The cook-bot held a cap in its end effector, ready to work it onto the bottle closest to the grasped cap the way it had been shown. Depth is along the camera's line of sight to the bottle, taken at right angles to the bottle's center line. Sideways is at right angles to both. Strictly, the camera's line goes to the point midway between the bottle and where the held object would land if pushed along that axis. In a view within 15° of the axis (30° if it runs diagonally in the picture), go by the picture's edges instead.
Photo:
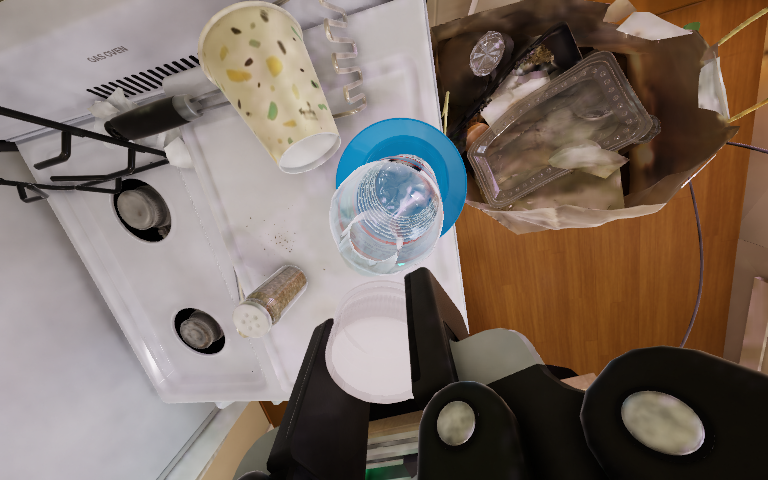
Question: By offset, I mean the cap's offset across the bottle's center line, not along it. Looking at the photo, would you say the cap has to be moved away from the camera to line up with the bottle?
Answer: No
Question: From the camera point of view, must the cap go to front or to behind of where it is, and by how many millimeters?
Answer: To front, 3.9 mm
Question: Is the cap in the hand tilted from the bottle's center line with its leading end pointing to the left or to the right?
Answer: left
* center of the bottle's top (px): x=368, y=249
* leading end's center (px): x=384, y=324
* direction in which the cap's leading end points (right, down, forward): [0.06, -0.35, 0.93]
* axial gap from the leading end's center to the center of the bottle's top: 35.6 mm
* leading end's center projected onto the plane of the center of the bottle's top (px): x=397, y=270
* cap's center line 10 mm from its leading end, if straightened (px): x=377, y=348
